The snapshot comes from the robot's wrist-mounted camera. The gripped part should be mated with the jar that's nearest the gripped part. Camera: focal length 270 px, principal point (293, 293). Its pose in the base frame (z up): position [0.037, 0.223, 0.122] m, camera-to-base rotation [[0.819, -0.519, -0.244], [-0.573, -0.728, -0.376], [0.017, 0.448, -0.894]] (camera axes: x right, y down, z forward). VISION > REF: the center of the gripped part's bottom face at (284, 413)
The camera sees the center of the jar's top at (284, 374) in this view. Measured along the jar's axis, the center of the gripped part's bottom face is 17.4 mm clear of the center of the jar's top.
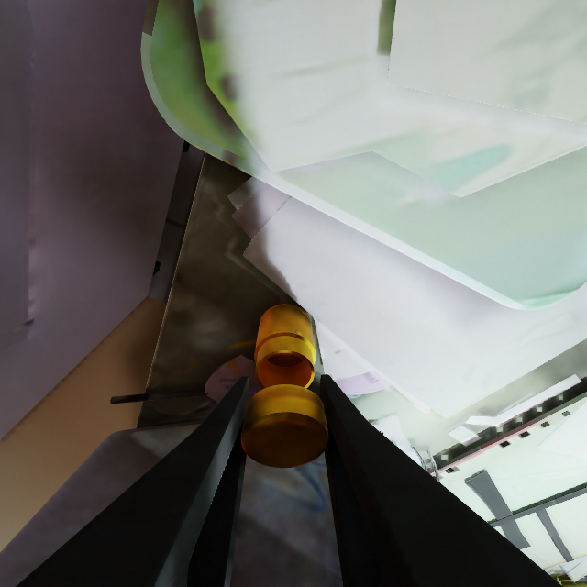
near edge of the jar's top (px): (285, 350)
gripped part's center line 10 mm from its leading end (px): (285, 439)
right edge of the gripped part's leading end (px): (324, 413)
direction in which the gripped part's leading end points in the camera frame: [-0.03, -0.45, 0.89]
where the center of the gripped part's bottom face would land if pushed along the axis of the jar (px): (285, 378)
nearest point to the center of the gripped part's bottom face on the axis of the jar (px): (284, 409)

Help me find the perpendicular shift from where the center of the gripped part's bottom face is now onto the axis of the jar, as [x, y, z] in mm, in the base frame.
[1.2, 2.1, 0.0]

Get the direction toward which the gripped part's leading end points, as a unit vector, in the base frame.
[-0.01, 0.01, -1.00]

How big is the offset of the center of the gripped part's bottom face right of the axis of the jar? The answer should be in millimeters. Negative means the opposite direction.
0

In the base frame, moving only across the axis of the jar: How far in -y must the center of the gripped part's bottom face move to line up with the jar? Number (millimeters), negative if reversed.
-2

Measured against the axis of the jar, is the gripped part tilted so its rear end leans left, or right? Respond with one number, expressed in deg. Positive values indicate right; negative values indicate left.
1

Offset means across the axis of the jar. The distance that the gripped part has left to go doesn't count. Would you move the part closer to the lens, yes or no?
Yes

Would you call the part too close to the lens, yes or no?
No
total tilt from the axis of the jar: 1°
